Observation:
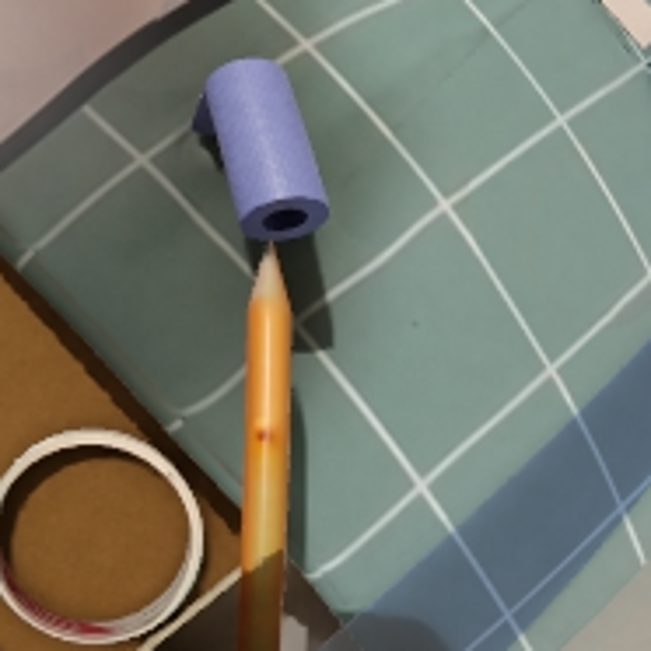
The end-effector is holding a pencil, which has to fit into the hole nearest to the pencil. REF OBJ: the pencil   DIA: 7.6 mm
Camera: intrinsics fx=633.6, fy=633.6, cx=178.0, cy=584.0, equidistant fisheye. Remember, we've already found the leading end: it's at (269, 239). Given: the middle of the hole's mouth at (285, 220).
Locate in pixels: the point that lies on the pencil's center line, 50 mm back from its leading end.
(264, 512)
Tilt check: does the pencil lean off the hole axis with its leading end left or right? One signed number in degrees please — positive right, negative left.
11.8
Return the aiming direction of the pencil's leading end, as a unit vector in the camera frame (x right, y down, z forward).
[0.04, -1.00, -0.09]
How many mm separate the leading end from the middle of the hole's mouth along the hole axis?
5.3 mm
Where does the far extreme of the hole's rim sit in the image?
(287, 230)
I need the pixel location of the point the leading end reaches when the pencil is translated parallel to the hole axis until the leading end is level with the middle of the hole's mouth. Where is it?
(263, 215)
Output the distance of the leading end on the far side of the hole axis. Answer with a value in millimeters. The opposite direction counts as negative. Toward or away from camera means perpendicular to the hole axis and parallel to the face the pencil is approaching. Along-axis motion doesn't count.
-3.8
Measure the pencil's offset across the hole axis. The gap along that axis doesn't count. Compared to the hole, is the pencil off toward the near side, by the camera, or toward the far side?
Toward the near side, 3.8 mm.
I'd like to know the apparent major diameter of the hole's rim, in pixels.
46 px
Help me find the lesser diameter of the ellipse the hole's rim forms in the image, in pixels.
21 px
